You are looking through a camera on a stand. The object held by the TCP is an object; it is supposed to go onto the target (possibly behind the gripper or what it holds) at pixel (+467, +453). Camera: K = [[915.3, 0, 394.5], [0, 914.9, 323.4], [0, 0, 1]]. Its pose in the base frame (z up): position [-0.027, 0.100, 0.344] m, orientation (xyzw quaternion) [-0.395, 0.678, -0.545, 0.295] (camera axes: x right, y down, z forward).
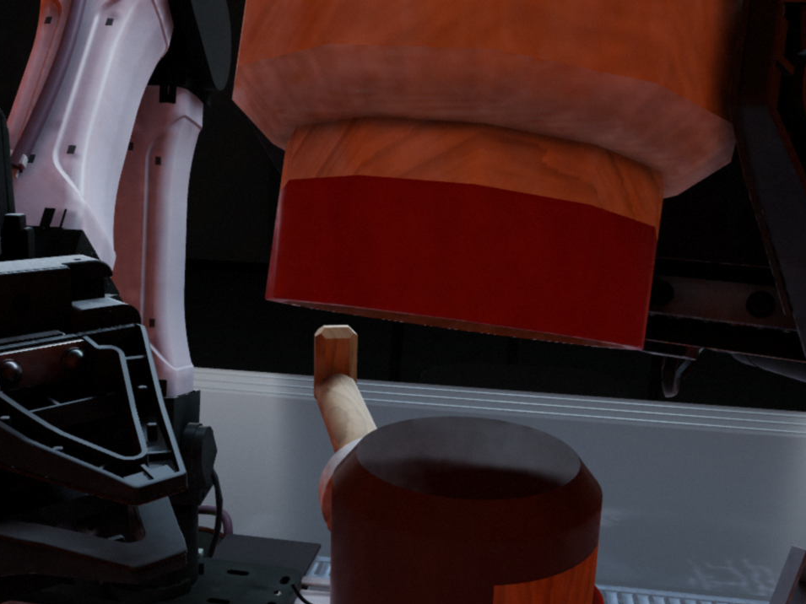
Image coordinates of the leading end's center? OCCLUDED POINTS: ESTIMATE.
[452, 325]
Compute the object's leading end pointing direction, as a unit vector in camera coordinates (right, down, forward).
[-0.13, 0.99, -0.02]
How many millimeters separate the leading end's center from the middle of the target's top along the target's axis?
25.1 mm
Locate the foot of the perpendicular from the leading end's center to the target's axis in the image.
[474, 309]
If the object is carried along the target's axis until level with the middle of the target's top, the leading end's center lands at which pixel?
[444, 479]
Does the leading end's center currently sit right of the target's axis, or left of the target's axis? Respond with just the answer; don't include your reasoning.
Left
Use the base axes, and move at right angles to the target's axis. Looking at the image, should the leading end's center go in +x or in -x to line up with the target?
+x
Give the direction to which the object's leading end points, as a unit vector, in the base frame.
[-0.16, 0.22, -0.96]
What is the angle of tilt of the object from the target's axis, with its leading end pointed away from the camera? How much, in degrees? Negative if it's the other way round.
-15
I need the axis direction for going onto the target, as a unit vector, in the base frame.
[0.00, 0.00, -1.00]
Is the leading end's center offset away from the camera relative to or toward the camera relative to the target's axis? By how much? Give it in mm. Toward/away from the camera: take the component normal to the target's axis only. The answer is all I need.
Toward, 11.9 mm
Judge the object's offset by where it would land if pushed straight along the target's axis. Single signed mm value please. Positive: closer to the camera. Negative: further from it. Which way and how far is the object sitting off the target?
11.9
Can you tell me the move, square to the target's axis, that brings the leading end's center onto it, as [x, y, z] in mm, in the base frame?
[7.6, -9.7, 0.0]
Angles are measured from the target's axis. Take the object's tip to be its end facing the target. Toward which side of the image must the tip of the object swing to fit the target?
Right
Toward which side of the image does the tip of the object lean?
Left
